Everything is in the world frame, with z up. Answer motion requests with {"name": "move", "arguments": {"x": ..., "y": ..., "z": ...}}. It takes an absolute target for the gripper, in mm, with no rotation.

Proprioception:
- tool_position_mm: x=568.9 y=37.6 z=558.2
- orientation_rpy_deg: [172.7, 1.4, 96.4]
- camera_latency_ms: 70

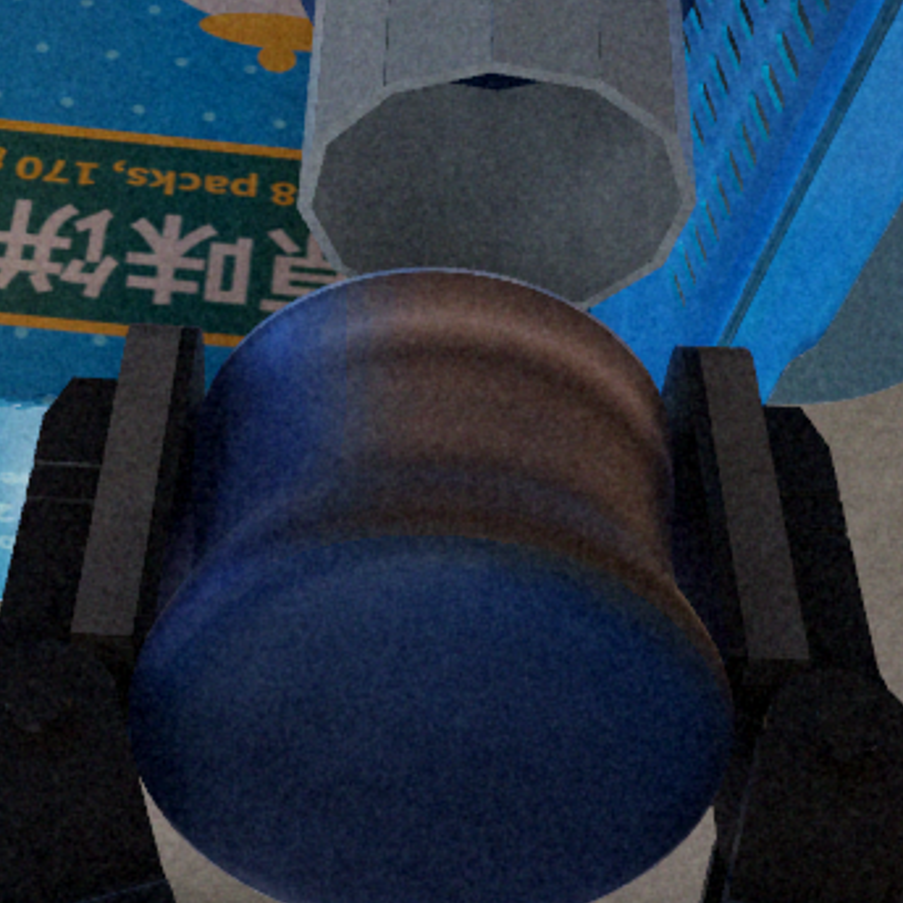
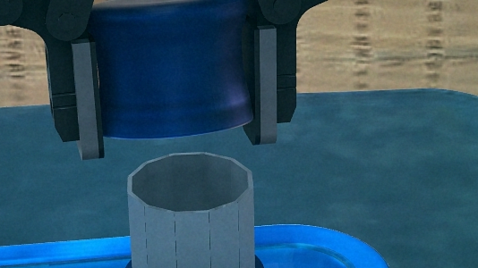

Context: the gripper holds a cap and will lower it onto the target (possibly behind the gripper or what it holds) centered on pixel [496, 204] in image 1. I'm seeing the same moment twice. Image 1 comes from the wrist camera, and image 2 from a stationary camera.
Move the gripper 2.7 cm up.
{"name": "move", "arguments": {"x": 568.9, "y": 37.6, "z": 585.2}}
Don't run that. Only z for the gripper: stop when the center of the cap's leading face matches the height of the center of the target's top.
{"name": "move", "arguments": {"x": 568.9, "y": 37.6, "z": 532.5}}
